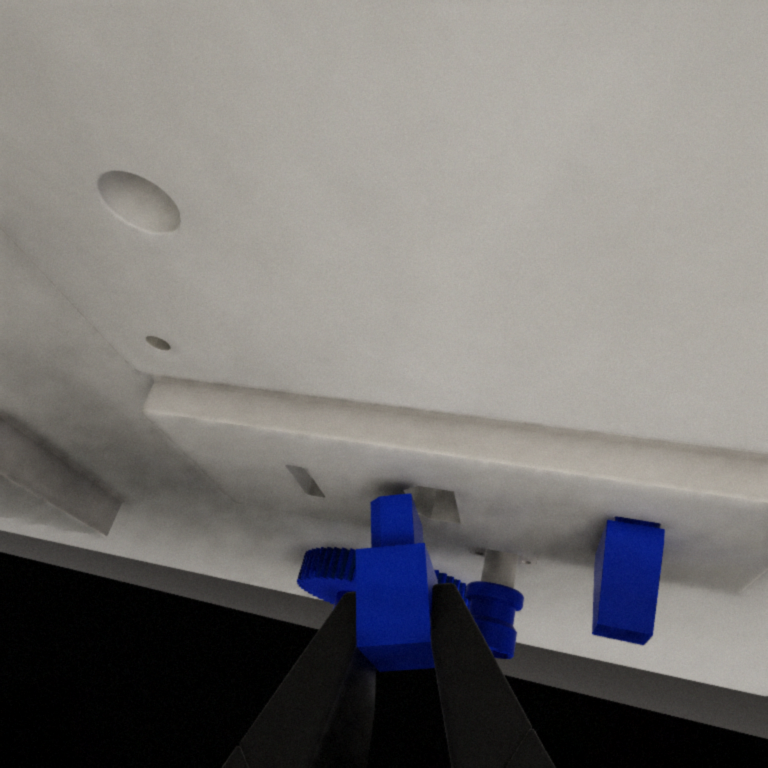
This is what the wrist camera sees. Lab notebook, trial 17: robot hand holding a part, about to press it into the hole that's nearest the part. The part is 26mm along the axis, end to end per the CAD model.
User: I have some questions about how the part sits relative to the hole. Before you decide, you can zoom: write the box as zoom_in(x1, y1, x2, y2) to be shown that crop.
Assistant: zoom_in(230, 360, 570, 700)
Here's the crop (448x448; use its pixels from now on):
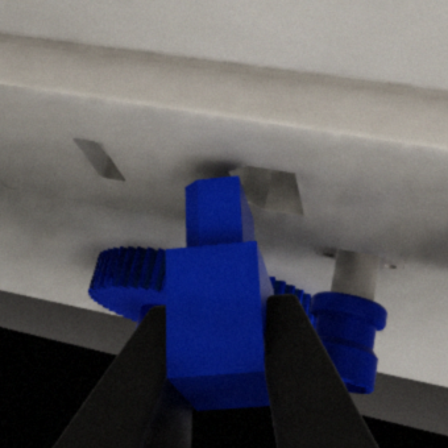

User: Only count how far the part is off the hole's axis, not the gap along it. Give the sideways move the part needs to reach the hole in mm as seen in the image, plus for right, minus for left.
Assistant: +6.4 mm

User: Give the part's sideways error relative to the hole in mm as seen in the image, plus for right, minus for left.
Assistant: -6.4 mm

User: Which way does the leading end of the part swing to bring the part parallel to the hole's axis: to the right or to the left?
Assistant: right

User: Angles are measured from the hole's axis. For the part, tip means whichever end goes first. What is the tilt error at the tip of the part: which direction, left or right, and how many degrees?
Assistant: Left, 15°

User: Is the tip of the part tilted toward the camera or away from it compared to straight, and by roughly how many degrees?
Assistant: Away from the camera, 6°

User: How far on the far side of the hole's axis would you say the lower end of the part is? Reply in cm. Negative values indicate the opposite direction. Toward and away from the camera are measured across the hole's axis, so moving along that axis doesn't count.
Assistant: -0.44
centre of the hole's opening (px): (266, 191)
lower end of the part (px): (219, 201)
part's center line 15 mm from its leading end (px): (224, 304)
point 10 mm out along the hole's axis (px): (252, 255)
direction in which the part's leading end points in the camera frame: [-0.03, -0.83, 0.56]
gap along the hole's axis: 0.46 cm
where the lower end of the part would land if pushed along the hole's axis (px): (226, 171)
